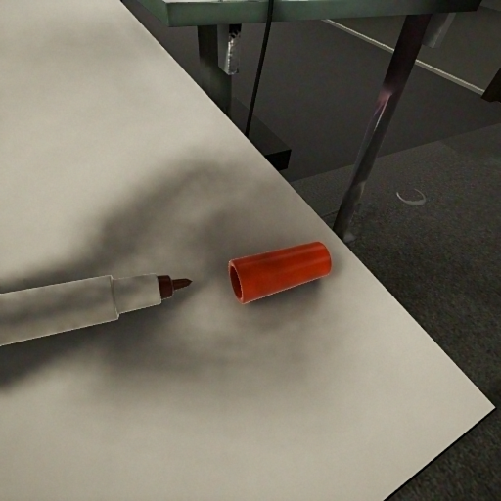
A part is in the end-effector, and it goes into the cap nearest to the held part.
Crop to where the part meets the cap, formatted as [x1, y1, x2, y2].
[80, 170, 280, 370]
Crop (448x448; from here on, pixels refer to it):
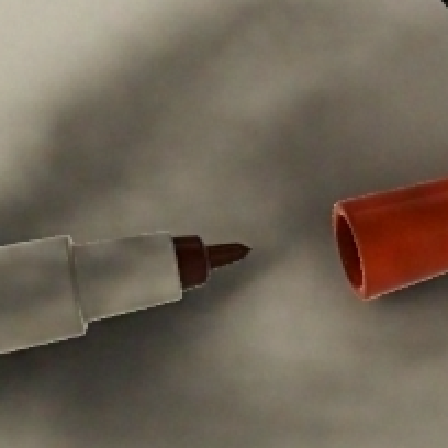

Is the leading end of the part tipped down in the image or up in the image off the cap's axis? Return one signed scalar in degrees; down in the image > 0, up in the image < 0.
3.6

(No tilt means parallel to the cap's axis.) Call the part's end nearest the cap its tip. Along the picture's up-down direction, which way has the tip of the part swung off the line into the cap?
Downward

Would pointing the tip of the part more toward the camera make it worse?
No

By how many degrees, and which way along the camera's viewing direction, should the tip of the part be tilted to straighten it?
4.2° toward the camera

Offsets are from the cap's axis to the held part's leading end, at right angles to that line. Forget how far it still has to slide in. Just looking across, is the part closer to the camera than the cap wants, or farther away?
farther away

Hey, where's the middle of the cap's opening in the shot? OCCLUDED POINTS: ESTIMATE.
[348, 251]

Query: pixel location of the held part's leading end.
[252, 249]

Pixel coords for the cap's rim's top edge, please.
[338, 215]

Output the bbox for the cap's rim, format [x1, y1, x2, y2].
[336, 215, 361, 288]

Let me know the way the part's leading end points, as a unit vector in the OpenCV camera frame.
[0.92, -0.16, 0.36]

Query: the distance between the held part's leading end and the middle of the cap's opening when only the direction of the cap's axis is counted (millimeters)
14.1

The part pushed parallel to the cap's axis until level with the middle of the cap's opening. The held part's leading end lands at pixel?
[335, 226]

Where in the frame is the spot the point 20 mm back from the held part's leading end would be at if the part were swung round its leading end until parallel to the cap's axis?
[123, 283]

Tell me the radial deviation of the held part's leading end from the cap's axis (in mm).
6.7

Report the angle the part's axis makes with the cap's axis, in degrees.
5.5
